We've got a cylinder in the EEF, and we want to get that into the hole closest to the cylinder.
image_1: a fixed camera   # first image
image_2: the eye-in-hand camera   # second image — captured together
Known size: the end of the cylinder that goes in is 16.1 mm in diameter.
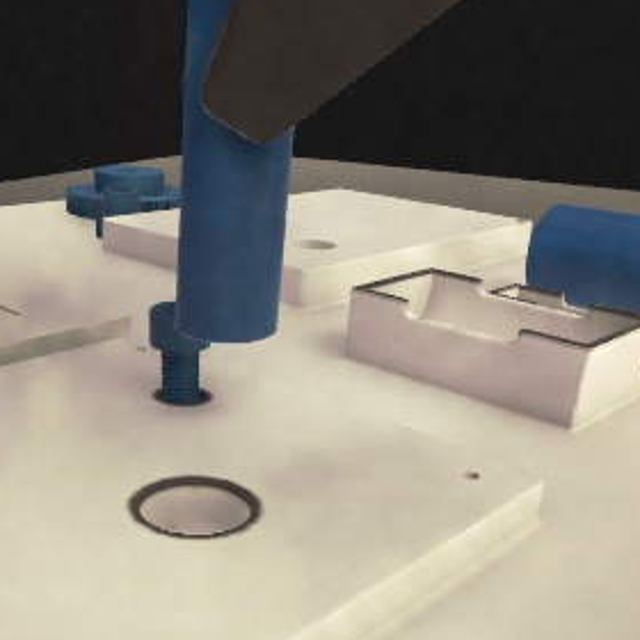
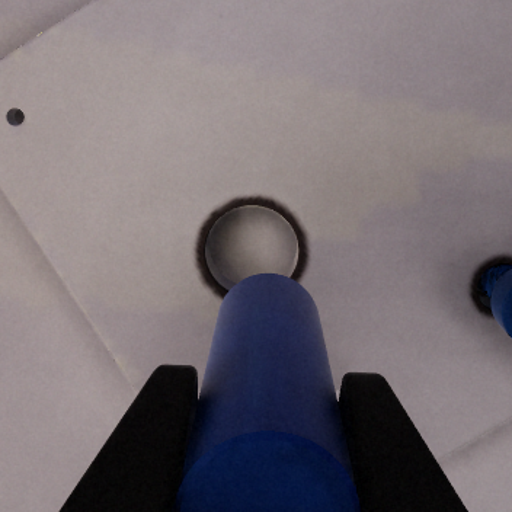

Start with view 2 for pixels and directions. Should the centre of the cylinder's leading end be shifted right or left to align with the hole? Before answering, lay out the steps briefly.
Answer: Leading end at [268, 323], hole at [251, 252]
Gap along the axis ≈ 28.2 mm
Pushed straight in, it lands at [268, 276]
Its miss has a component of 17.0 px right
Scale that way ≈ 5.21 px/mm
Offset = 17.0 / 5.21 = 3.3 mm
So: Left
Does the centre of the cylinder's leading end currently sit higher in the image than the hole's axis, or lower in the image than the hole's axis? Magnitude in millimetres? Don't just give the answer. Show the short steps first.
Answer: Leading end at [268, 323], hole at [251, 252]
Gap along the axis ≈ 28.2 mm
Pushed straight in, it lands at [268, 276]
Its miss has a component of 24.7 px down in the image
Scale that way ≈ 5.12 px/mm
Offset = 24.7 / 5.12 = 4.8 mm
So: Lower, 4.8 mm
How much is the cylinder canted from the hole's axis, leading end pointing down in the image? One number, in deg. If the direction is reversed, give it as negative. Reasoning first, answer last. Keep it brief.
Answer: Leading end at [268, 323]
30 mm back along its center line: [269, 415]
If it were straight, that would be at [268, 410]
The difference has a component of 5.6 px down in the image
At about 8.81 px/mm, that's 5.6 / 8.81 = 0.6 mm
Its rear end leans asin(0.6 / 30) = 1° that way, so its leading end points up in the image
So: -1
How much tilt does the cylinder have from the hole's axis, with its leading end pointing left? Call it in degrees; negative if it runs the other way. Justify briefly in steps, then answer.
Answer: Leading end at [268, 323]
30 mm back along its center line: [269, 415]
If it were straight, that would be at [268, 410]
The difference has a component of 0.8 px right
At about 9.14 px/mm, that's 0.8 / 9.14 = 0.1 mm
Its rear end leans asin(0.1 / 30) = 0° that way
So: 0
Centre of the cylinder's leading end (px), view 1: [226, 331]
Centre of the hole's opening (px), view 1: [195, 505]
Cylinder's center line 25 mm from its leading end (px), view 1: [236, 165]
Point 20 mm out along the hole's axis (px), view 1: [198, 390]
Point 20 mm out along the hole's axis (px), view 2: [248, 278]
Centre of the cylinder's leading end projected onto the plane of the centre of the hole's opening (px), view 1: [219, 494]
